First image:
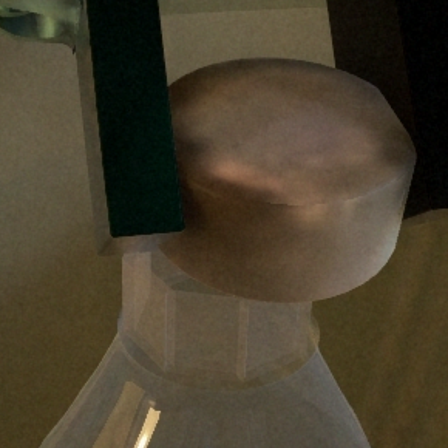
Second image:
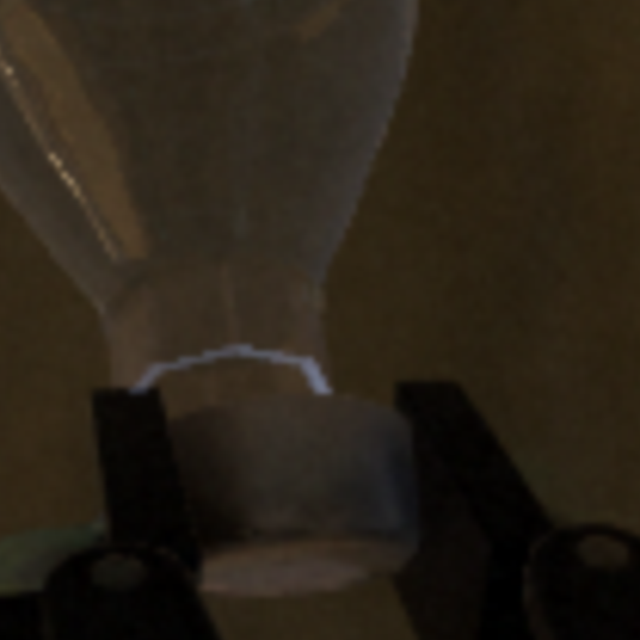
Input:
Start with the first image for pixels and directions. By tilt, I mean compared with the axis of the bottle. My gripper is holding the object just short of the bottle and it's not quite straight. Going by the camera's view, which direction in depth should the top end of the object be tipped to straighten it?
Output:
Away from the camera

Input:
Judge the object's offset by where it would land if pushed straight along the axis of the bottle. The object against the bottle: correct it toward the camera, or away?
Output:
toward the camera

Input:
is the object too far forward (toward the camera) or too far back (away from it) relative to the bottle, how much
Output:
too far back, 0.9 mm

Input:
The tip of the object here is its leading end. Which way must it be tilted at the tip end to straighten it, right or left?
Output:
right

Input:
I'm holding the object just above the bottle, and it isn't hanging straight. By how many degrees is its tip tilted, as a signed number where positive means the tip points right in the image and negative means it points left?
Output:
-1.7°

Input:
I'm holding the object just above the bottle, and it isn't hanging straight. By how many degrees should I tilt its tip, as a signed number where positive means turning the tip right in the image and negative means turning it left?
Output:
1.7°

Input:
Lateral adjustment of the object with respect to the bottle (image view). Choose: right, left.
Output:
Left

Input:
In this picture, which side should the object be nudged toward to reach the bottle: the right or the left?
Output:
It should be nudged toward the left.

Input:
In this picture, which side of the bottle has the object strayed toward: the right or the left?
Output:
It has strayed toward the right.
